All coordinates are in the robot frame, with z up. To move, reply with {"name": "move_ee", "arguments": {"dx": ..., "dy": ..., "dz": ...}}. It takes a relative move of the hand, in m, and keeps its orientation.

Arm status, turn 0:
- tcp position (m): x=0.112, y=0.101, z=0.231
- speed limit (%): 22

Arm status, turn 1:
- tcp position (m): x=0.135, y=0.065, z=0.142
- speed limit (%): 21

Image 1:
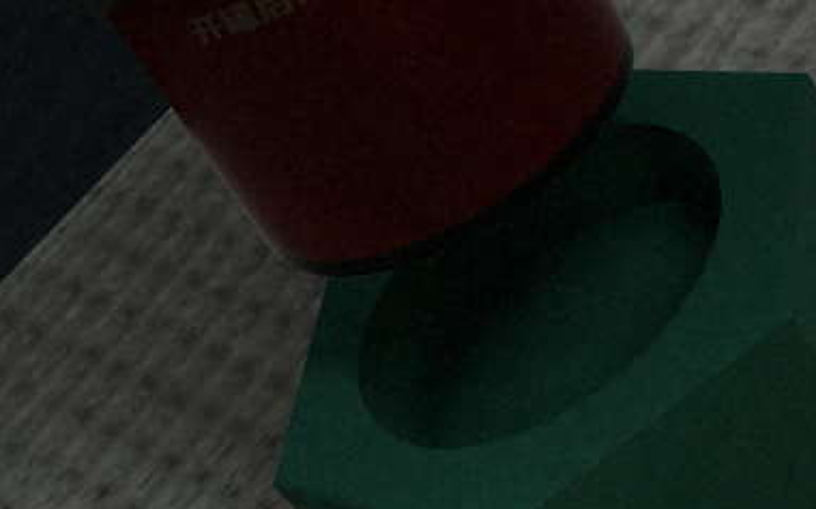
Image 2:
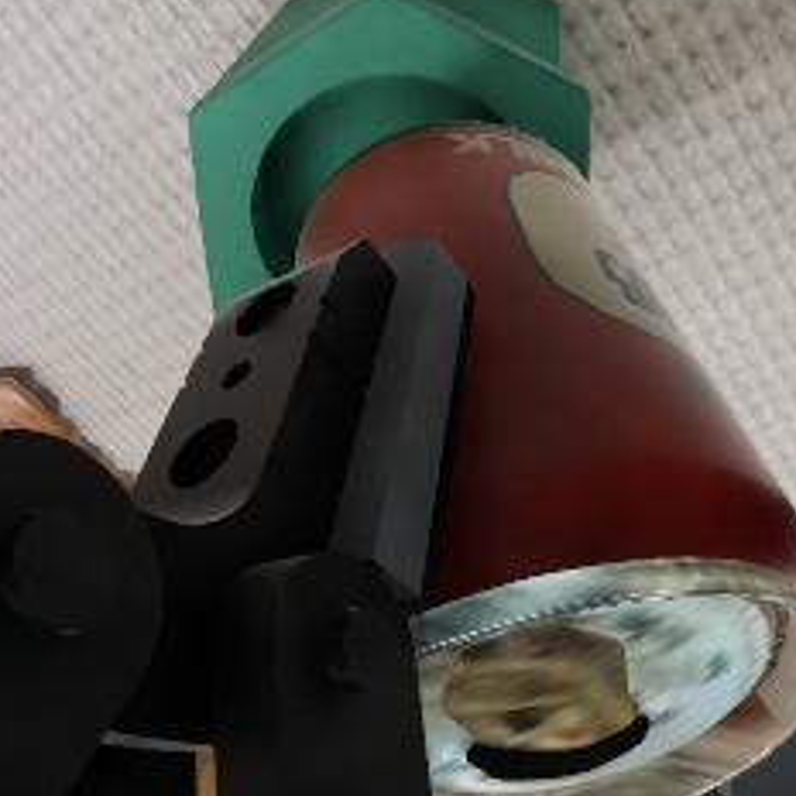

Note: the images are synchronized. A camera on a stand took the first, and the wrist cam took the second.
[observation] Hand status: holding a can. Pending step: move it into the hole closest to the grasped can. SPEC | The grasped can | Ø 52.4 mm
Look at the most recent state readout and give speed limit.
21%
